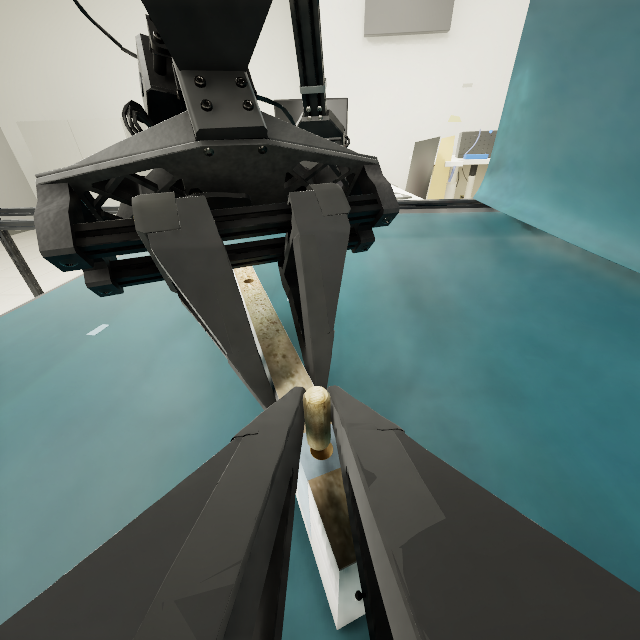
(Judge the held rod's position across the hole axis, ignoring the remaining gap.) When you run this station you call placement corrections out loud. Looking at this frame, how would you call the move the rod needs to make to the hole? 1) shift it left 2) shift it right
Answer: 2
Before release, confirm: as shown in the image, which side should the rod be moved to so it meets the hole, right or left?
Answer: Right
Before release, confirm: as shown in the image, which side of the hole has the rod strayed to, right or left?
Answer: Left
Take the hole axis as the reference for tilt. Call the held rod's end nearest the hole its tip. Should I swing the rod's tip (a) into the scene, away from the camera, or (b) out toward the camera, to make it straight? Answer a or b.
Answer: b
